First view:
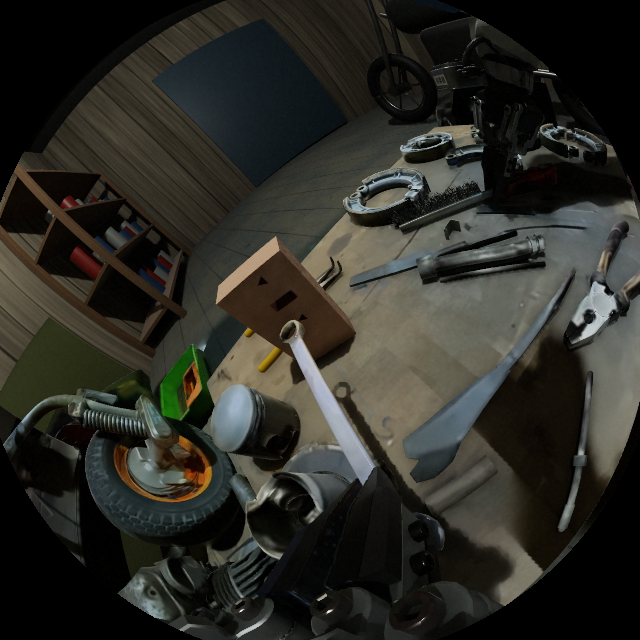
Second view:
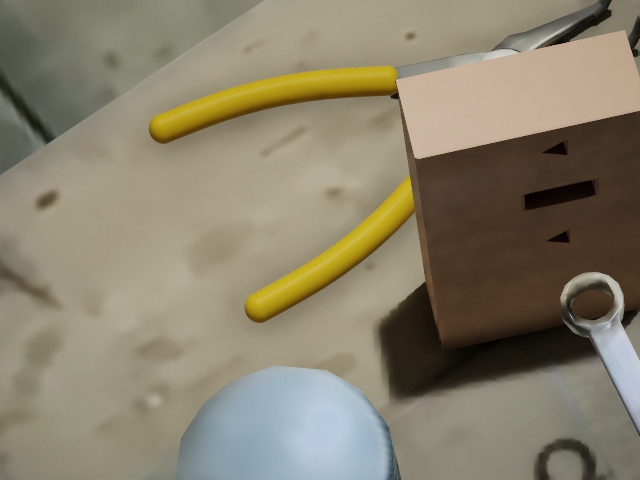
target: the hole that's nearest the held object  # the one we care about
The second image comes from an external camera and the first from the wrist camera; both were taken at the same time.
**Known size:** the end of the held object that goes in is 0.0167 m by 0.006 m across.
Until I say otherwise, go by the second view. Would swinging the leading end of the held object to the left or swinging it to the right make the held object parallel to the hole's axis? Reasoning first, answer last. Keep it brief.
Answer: Leading end at (579, 279)
30 mm back along its center line: (627, 373)
If it were straight, that would be at (607, 380)
The difference has a component of 21.1 px to the right
At about 3.94 px/mm, that's 21.1 / 3.94 = 5.4 mm
Its rear end leans asin(5.4 / 30) = 10° that way, so its leading end points to the left
So: Right
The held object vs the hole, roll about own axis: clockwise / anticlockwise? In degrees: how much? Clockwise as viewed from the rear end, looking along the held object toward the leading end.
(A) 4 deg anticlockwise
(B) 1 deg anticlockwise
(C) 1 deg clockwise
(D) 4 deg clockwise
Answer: A
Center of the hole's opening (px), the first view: (283, 301)
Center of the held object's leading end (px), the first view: (288, 325)
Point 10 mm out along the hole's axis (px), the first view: (285, 309)
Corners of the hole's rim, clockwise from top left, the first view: (270, 305), (290, 290), (297, 297), (277, 311)
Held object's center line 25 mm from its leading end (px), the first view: (300, 350)
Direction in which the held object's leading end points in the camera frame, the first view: [-0.38, -0.54, 0.75]
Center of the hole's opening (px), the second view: (560, 195)
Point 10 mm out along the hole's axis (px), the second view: (568, 226)
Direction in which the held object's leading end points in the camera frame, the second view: [-0.35, -0.79, 0.51]
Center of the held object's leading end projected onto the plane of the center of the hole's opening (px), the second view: (556, 196)
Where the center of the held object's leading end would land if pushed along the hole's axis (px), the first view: (283, 302)
